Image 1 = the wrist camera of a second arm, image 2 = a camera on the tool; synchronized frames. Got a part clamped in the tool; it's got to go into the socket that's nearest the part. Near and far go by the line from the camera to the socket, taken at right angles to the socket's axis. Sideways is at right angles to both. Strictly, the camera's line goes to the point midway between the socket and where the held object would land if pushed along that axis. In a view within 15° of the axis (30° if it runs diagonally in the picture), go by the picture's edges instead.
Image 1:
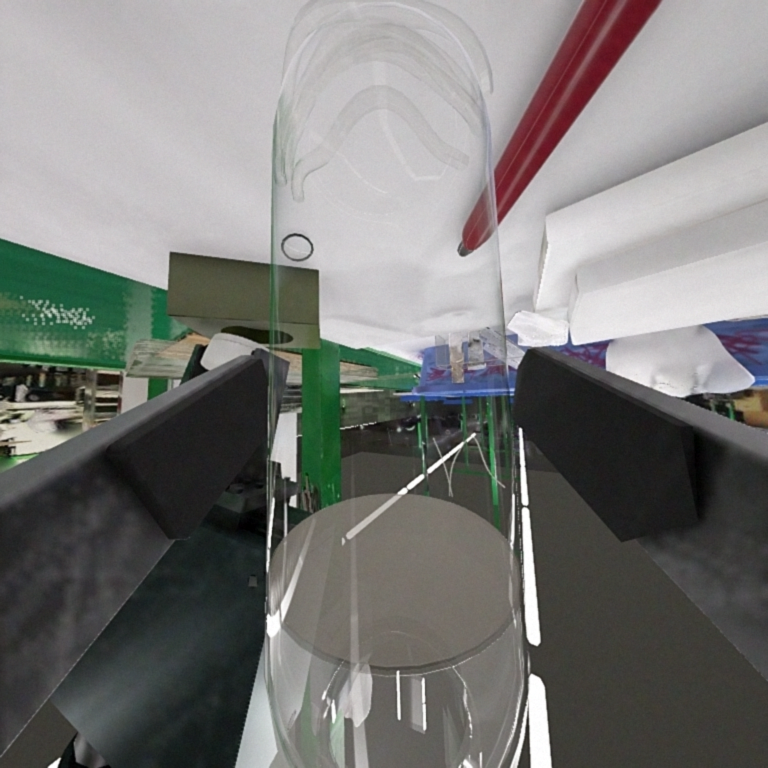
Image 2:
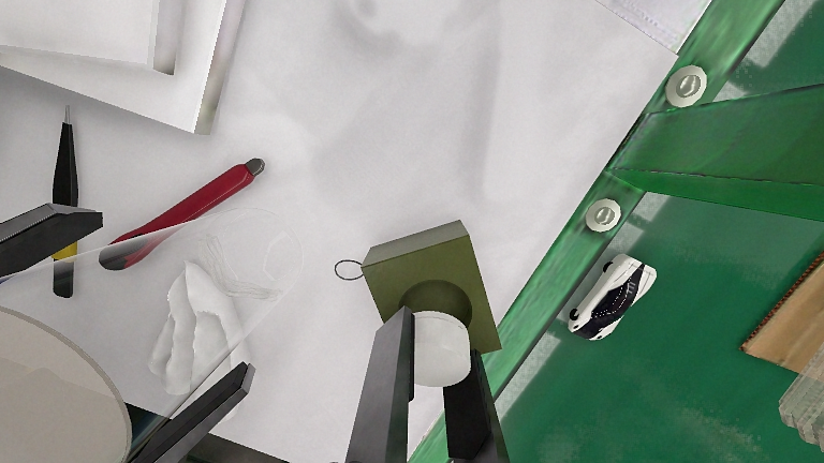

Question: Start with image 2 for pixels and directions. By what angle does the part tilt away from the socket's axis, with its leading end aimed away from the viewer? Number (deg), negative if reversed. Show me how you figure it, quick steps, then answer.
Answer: If it were straight, the part would be seen about 36° from end-on
It's seen about 55° from end-on
Its tail end leans 55 - 36 = 19° away from the viewer, so its leading end points toward the viewer
Final answer: -19
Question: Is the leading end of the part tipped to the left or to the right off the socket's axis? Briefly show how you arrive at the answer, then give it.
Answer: Leading end at (431, 334)
10 mm back along its center line: (430, 351)
If it were straight, that would be at (432, 347)
The difference has a component of 2.1 px to the left
At about 1.99 px/mm, that's 2.1 / 1.99 = 1.1 mm
Its tail end leans asin(1.1 / 10) = 6° that way, so its leading end points to the right
Final answer: Right
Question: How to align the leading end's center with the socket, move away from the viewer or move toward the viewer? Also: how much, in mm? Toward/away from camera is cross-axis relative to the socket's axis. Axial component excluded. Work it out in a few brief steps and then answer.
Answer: Image 2: leading end at (431, 334), socket at (434, 313)
Image 1: leading end at (248, 349), socket at (259, 336)
Let g be the gap along the axis, d the offset away from image 2's camera, and s the offset to the right in image 2
s ≈ -2.5 mm
In image 2 it looks 10.6 mm out along the axis: 0.54 g + 0.84 d + 0.01 s = 10.6
In image 1 it looks 9.3 mm out along the axis: 0.96 g + 0.26 s = 9.3
Solving: g = 10.4 mm, d = 6.0 mm
Final answer: Toward, 6.0 mm
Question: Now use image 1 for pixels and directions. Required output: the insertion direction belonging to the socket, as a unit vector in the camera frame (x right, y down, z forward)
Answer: [-0.03, -1.00, 0.08]
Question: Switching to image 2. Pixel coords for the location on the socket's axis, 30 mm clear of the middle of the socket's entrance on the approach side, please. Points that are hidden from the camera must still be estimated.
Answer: (438, 349)
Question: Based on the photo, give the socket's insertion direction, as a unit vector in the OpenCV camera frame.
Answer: [0.03, -0.27, 0.96]
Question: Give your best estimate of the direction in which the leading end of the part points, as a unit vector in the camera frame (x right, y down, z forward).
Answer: [0.10, -0.57, 0.82]
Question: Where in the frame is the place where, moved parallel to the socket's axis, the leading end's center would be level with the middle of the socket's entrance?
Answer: (431, 323)
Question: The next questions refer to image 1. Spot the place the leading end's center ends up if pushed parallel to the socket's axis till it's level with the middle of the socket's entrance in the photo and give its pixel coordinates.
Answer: (248, 334)
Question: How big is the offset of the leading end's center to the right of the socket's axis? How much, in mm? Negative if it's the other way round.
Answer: -6.1
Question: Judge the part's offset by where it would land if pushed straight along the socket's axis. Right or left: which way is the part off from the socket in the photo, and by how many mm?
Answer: Left, 6.1 mm
